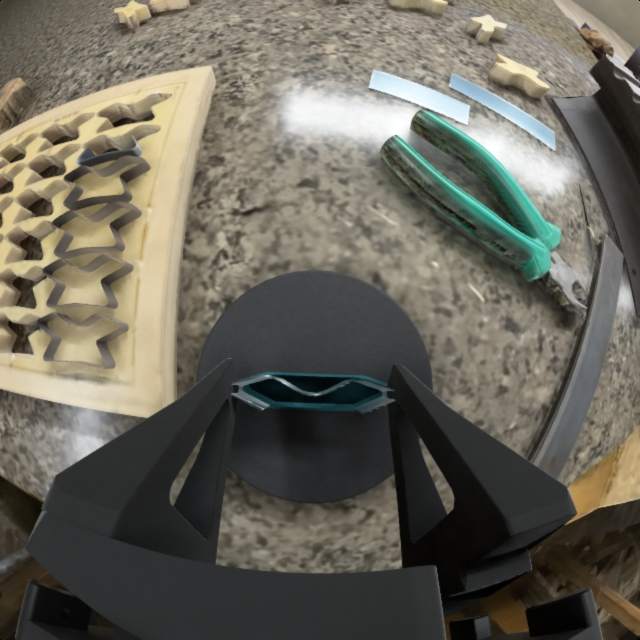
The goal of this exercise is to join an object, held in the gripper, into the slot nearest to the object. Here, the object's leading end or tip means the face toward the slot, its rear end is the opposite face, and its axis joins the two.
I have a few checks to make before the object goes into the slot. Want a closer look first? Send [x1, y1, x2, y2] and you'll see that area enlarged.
[190, 290, 430, 530]
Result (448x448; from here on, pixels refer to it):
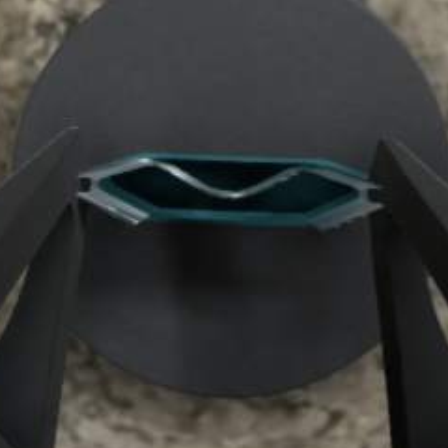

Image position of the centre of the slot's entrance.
(235, 190)

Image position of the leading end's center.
(228, 193)

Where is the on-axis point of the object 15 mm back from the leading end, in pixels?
(229, 195)

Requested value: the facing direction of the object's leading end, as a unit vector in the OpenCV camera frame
[-0.03, 0.21, 0.98]

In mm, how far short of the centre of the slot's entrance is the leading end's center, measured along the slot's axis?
Hard to tell when looking along the axis: roughly 0 to 10 mm. A side view would help.

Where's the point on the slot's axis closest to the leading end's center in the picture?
(235, 192)

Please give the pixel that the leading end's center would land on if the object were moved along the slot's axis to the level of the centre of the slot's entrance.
(228, 192)

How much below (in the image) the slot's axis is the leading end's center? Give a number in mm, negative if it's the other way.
0.3

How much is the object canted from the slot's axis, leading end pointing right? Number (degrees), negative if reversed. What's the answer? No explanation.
1

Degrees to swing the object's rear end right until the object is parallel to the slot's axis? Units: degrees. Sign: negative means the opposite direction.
1

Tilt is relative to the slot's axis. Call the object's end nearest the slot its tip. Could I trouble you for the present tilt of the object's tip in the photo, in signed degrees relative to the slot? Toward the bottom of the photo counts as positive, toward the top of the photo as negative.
+6°

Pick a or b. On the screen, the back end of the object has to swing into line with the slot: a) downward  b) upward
a

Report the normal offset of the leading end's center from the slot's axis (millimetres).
1.5
